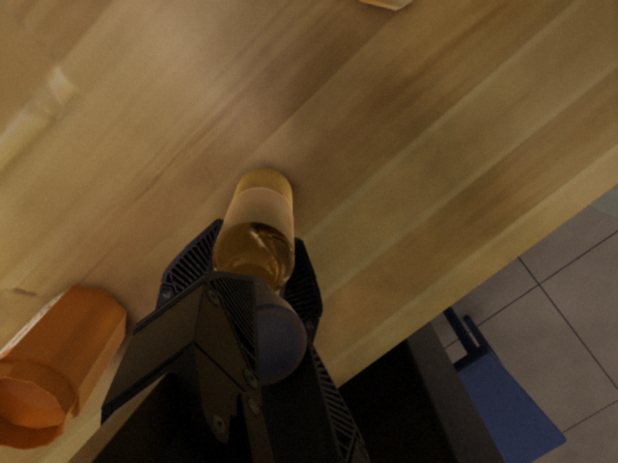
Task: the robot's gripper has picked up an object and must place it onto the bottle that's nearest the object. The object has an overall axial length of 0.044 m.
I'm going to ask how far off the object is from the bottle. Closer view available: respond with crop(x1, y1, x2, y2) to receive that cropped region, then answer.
crop(160, 220, 330, 390)
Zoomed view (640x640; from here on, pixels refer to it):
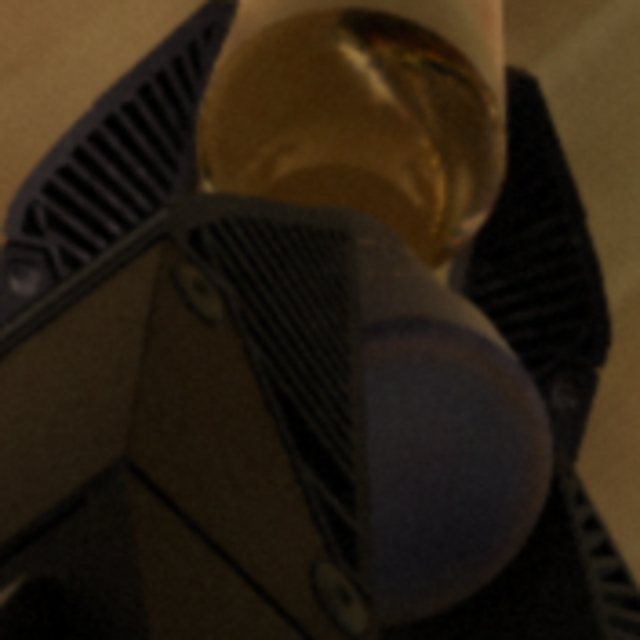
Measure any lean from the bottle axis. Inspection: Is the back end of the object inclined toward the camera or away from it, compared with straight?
The back end is inclined 11.5° toward the camera.
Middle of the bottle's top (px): (336, 249)
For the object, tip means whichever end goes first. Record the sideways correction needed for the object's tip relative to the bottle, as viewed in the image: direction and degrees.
Right, 12.5°
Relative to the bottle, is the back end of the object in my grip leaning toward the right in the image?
Yes
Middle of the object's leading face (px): (320, 307)
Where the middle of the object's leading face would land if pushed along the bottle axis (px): (327, 266)
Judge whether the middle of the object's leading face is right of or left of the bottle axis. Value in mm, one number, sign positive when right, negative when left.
-0.8
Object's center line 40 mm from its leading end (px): (381, 459)
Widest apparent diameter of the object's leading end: 217 px
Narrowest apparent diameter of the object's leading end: 196 px
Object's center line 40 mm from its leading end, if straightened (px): (282, 520)
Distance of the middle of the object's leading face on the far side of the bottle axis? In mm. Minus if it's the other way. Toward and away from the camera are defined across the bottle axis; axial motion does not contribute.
+2.6
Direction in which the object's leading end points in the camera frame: [-0.29, -0.23, 0.93]
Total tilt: 16.9°
